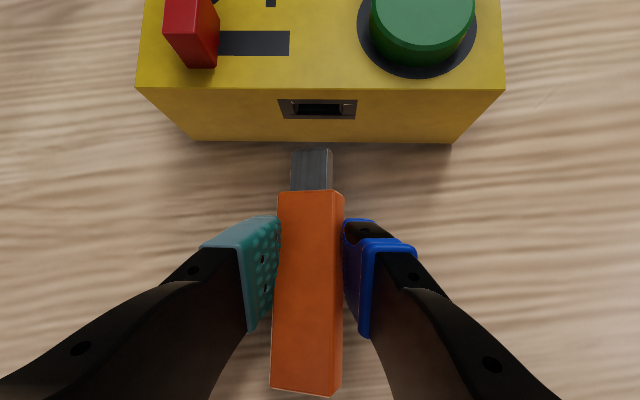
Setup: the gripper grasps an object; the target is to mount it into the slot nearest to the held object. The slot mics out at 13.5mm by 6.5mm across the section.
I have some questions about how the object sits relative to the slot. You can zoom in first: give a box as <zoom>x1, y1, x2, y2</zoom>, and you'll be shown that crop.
<zoom>220, 70, 470, 320</zoom>
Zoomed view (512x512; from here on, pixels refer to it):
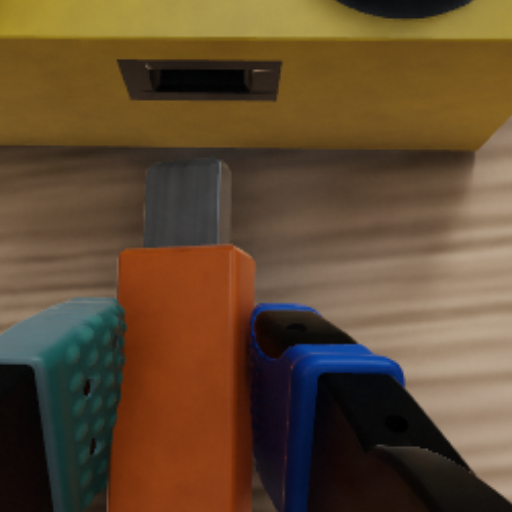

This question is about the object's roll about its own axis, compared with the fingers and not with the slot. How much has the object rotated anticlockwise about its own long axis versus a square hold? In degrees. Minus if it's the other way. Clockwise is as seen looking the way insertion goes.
18.3
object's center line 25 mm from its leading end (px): [184, 322]
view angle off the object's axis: 72.9°

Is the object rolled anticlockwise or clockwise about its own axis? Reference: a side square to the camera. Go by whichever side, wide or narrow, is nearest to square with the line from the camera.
anticlockwise
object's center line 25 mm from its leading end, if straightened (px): [184, 321]
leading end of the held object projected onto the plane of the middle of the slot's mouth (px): [190, 91]
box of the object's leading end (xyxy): [145, 154, 232, 171]
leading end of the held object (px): [188, 163]

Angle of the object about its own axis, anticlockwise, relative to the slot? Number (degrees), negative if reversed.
18.6

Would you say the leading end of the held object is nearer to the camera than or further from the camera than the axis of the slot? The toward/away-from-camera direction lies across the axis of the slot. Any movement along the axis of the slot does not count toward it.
further
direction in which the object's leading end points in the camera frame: [0.02, -0.99, 0.16]
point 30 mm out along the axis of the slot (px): [196, 273]
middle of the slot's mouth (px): [201, 81]
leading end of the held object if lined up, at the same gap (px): [199, 155]
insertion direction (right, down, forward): [0.02, -0.98, 0.17]
